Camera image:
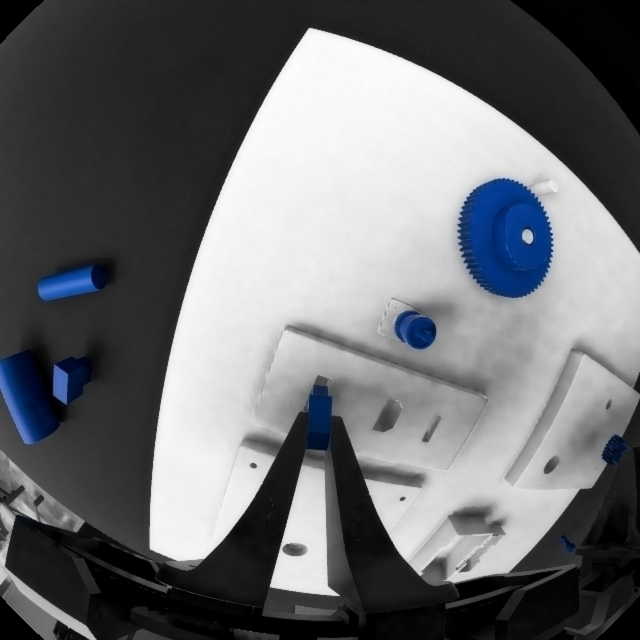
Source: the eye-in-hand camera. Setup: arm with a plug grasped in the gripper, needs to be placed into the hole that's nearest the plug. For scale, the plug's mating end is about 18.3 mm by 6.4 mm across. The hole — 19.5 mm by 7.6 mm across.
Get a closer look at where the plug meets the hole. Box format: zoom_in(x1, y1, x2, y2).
zoom_in(280, 330, 390, 440)
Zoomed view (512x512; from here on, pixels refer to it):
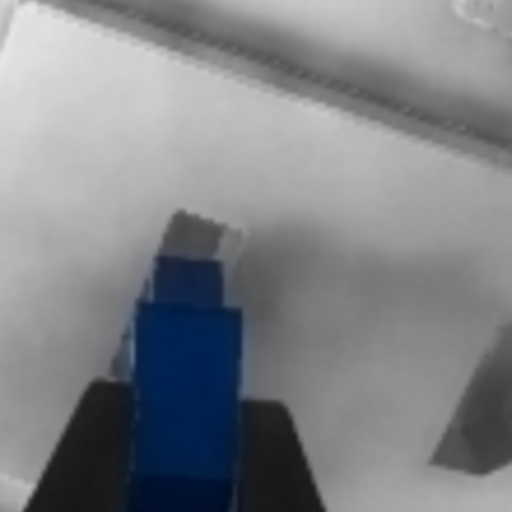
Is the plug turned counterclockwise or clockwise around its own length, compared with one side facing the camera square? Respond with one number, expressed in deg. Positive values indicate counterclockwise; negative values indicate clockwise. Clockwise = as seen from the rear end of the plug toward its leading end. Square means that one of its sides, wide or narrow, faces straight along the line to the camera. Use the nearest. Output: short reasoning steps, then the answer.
Across its leading end, its midline runs from [146, 332] to [211, 338]
Square to the camera, that would run from [146, 334] to [211, 336]
So it's rolled about 5° clockwise
Answer: -5
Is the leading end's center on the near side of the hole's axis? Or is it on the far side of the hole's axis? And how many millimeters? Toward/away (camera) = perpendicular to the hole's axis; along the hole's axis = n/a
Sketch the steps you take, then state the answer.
Leading end at [179, 335], hole at [176, 306]
Gap along the axis ≈ 2.5 mm
Pushed straight in, it lands at [177, 324]
Its miss has a component of 17.9 px to the far side
Scale that way ≈ 8.98 px/mm
Offset = 17.9 / 8.98 = 2.0 mm
Answer: 2.0 mm to the far side
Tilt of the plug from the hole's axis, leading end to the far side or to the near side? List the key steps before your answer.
Leading end at [179, 335]
20 mm back along its center line: [176, 470]
If it were straight, that would be at [190, 438]
The difference has a component of 31.8 px to the far side
At about 9.83 px/mm, that's 31.8 / 9.83 = 3.2 mm
Its rear end leans asin(3.2 / 20) = 9° that way, so its leading end points to the near side
Answer: near side
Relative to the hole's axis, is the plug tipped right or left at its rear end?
left
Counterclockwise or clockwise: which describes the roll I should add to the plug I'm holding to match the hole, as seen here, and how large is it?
Clockwise, 15°.
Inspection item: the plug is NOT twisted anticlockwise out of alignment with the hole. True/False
False
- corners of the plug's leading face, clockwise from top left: [154, 255], [222, 261], [201, 409], [138, 404]
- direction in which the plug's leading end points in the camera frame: [0.01, -0.34, 0.94]
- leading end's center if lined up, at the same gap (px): [177, 317]
